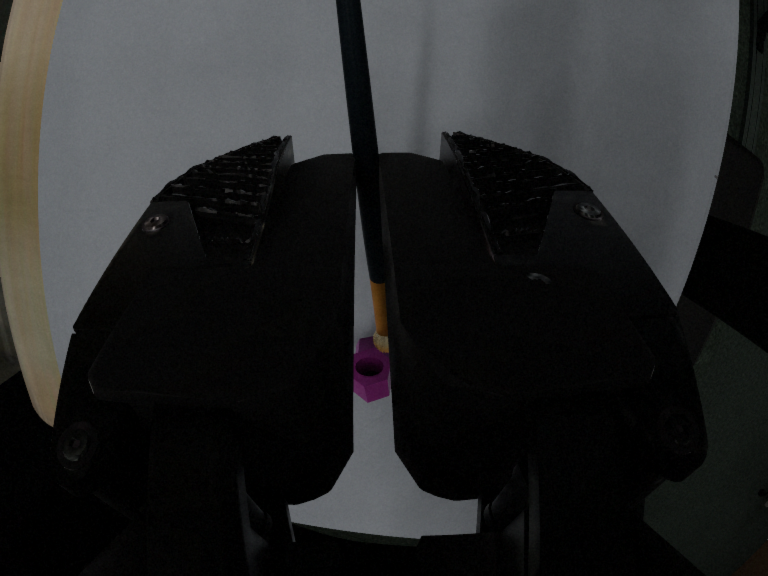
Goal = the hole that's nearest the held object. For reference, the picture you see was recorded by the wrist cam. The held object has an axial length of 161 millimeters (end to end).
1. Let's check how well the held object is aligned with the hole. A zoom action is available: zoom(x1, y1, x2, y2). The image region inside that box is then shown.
zoom(320, 280, 450, 410)
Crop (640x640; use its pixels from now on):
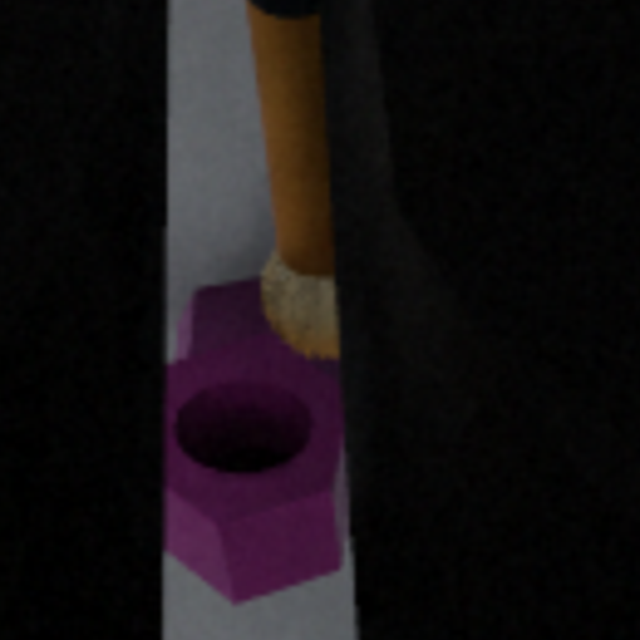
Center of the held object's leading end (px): [333, 336]
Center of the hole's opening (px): [243, 426]
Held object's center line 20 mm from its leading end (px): [319, 220]
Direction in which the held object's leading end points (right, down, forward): [0.07, 0.62, 0.78]
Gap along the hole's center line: 0.0180 m
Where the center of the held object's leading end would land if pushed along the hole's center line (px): [343, 433]

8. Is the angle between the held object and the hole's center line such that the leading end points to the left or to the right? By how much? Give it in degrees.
1 deg right

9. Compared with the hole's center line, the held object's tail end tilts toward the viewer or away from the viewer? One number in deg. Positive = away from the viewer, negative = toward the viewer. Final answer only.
-4

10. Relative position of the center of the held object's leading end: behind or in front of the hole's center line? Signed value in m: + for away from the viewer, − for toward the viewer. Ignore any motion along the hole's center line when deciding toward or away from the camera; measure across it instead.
-0.0024

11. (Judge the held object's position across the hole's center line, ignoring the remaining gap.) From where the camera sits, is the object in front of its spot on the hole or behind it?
in front

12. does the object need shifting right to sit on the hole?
no

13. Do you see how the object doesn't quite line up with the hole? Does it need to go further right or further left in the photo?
It needs to go further left.
